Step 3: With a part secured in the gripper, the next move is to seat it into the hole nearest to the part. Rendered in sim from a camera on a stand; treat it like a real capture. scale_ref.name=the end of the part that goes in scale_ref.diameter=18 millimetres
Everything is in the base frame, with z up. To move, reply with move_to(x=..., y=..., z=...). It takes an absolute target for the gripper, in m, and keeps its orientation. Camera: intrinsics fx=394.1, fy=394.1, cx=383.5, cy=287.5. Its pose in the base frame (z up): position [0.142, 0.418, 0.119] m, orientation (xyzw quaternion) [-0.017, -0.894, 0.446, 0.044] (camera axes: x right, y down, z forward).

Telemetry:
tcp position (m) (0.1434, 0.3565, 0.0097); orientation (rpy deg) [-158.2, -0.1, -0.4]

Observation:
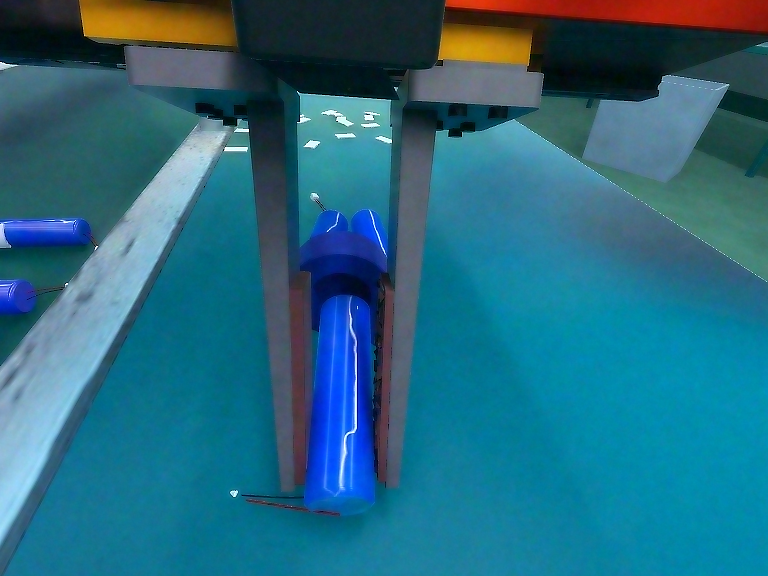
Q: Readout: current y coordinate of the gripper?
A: 0.3565
